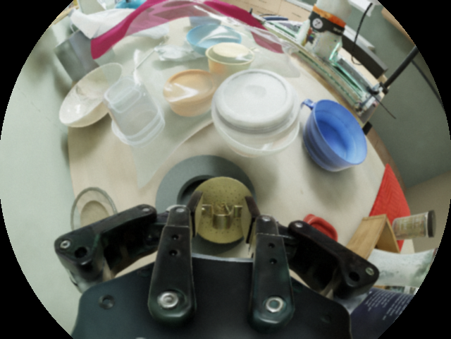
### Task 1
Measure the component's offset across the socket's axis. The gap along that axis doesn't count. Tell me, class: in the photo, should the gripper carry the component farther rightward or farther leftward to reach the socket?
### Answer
It should carry it farther leftward.

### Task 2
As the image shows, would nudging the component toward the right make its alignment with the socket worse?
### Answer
Yes

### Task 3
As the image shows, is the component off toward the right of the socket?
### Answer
Yes

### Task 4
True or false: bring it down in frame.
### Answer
False

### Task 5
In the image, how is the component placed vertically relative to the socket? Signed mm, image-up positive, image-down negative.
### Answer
-9.3 mm

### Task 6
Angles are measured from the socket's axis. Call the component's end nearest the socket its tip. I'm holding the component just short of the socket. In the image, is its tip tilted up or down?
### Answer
Up

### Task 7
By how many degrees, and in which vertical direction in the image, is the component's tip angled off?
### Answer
14° up
